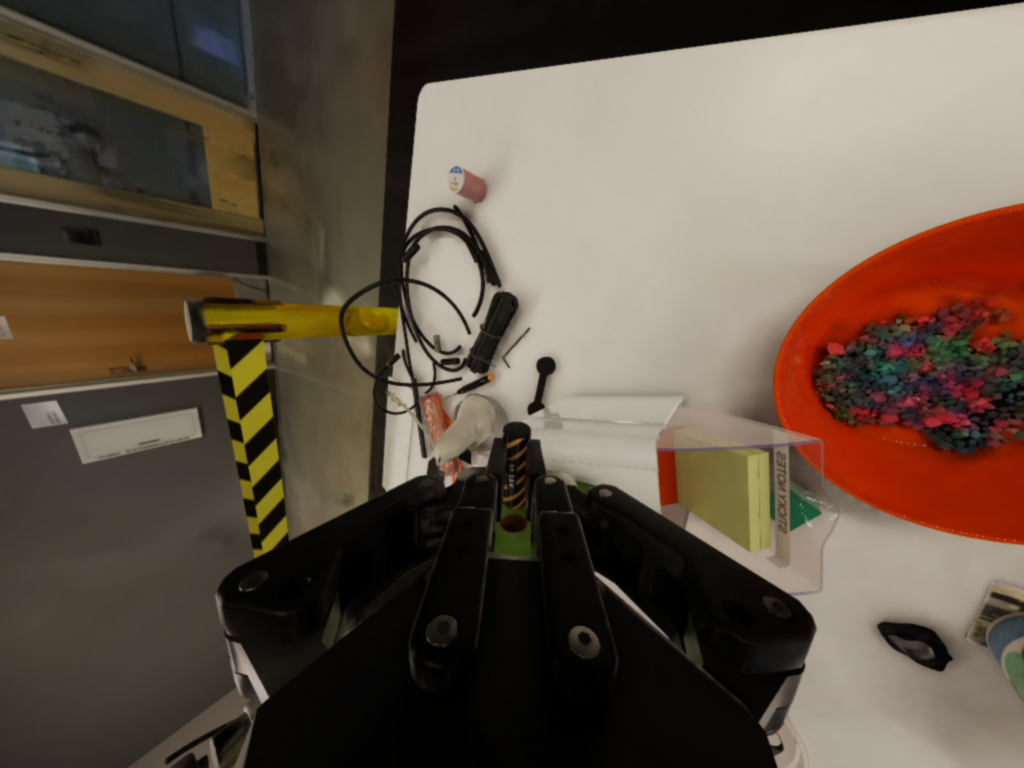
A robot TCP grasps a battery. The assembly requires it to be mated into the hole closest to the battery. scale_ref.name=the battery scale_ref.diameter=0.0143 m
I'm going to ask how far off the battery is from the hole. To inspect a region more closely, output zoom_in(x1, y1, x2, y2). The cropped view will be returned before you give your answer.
zoom_in(430, 410, 600, 580)
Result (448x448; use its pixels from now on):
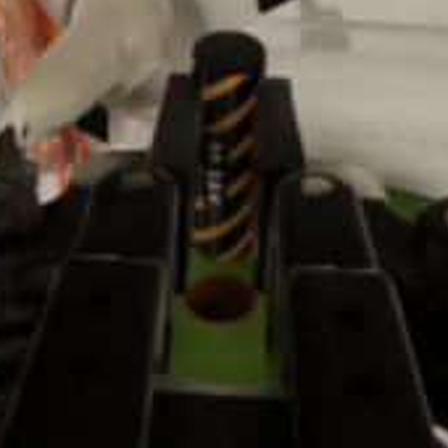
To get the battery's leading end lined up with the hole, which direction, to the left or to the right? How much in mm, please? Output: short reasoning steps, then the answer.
Leading end at [222, 240], hole at [219, 298]
Gap along the axis ≈ 17.9 mm
Pushed straight in, it lands at [220, 310]
Its miss has a component of 0.9 px to the right
Scale that way ≈ 4.44 px/mm
Offset = 0.9 / 4.44 = 0.2 mm
Answer: 0.2 mm left
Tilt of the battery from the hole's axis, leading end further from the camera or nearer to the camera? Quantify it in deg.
13 deg further
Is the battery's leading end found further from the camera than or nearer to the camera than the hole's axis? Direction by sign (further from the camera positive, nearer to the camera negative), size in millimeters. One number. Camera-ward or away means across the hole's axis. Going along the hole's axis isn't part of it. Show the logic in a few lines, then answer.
Leading end at [222, 240], hole at [219, 298]
Gap along the axis ≈ 17.9 mm
Pushed straight in, it lands at [220, 310]
Its miss has a component of 12.7 px nearer to the camera
Scale that way ≈ 3.07 px/mm
Offset = 12.7 / 3.07 = 4.1 mm
Answer: -4.1
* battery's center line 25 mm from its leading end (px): [225, 151]
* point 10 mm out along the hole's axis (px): [220, 259]
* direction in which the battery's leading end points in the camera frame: [-0.02, 0.90, 0.44]
